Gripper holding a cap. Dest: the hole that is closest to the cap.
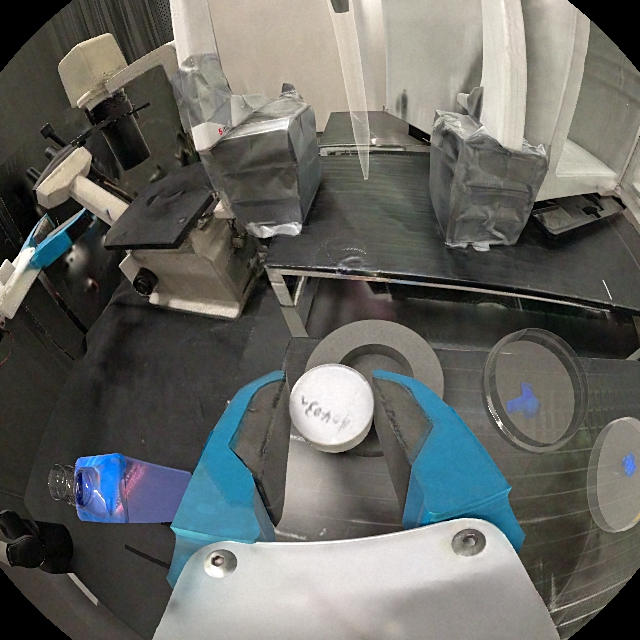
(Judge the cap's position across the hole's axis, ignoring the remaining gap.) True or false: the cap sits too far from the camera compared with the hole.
False
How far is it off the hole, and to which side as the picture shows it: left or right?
23 mm to the left
